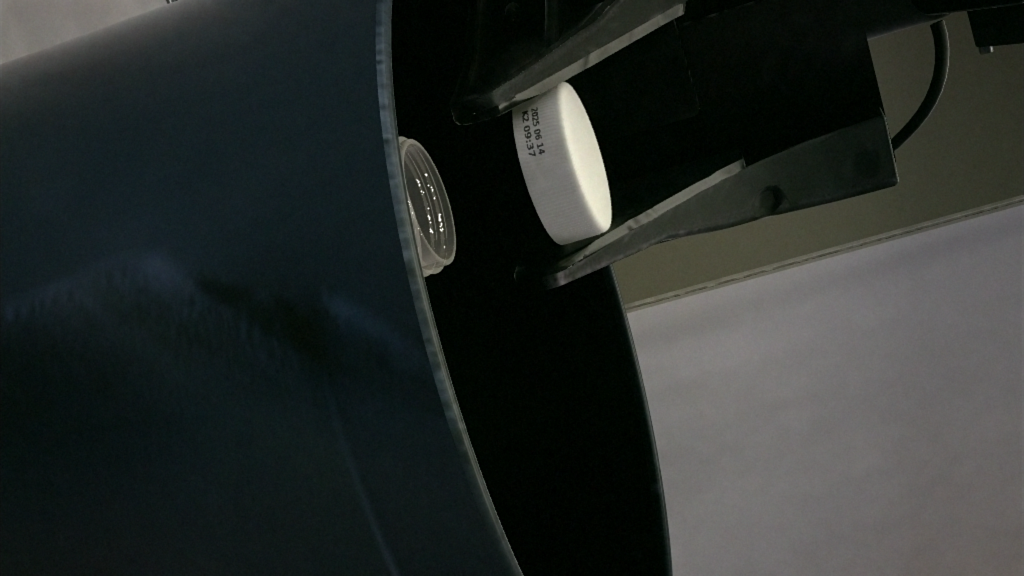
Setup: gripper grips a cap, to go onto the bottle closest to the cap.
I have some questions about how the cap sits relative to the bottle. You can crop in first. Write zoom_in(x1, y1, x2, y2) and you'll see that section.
zoom_in(330, 40, 650, 360)
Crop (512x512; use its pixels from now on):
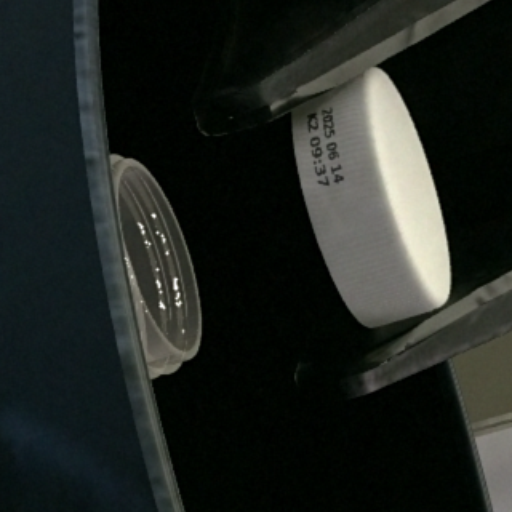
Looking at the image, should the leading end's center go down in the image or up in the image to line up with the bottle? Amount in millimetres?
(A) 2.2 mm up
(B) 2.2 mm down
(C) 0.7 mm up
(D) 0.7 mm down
C
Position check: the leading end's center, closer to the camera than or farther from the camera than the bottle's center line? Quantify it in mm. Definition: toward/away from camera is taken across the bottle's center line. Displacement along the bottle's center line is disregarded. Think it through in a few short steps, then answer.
Leading end at [337, 207], bottle at [160, 258]
Gap along the axis ≈ 32.1 mm
Pushed straight on, it lands at [153, 265]
Its miss has a component of 8.8 px closer to the camera
Scale that way ≈ 1.8 px/mm
Offset = 8.8 / 1.8 = 4.9 mm
Final answer: closer, 4.9 mm
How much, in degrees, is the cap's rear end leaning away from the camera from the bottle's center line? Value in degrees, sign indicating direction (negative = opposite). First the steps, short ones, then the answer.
If it were straight, the cap would be seen about 79° from end-on
It's seen about 77° from end-on
Its rear end leans 79 - 77 = 2° closer to the camera, so its leading end points farther from the camera
Final answer: -2
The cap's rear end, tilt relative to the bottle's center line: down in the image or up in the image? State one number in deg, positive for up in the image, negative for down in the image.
-1
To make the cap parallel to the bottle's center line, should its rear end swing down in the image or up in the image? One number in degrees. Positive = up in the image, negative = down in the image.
1
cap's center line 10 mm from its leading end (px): [397, 189]
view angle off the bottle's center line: 73 degrees
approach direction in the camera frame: [-0.93, 0.27, 0.25]
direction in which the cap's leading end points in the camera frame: [-0.93, 0.25, 0.28]
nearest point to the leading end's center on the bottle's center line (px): [342, 201]
